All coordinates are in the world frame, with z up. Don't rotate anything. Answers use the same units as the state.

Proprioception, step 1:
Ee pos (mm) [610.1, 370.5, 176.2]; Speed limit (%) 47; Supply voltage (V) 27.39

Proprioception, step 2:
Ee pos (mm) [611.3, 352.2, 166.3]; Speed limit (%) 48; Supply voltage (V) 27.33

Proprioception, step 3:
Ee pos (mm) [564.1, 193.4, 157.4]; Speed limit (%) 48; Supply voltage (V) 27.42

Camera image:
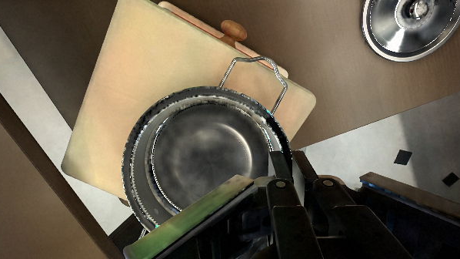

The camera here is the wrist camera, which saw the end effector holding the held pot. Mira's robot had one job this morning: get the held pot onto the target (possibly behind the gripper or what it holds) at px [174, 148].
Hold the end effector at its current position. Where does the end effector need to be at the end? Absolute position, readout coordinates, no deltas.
[564.1, 193.4, 157.4]

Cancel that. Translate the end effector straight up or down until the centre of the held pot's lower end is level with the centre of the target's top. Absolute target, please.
[564.1, 193.4, 132.3]
